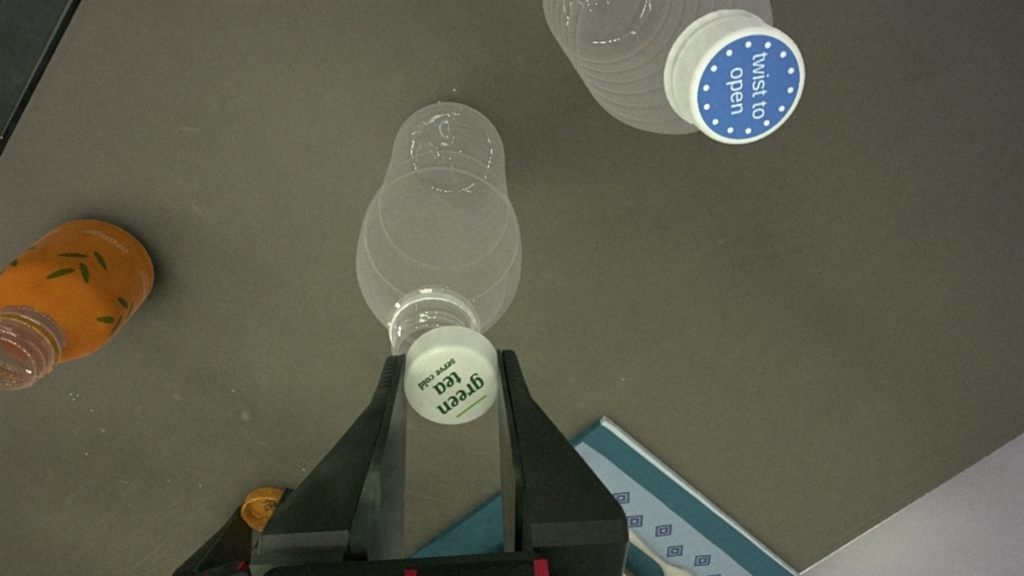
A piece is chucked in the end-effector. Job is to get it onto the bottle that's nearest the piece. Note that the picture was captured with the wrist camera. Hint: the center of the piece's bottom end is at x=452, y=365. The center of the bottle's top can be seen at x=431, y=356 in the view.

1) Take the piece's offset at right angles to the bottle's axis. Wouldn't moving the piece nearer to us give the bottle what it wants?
Yes

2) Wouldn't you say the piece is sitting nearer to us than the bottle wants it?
No

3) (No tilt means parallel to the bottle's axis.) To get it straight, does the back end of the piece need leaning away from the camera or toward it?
Away from the camera
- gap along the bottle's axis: 1.3 mm
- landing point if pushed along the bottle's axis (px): x=452, y=363
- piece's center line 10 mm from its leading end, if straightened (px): x=451, y=385
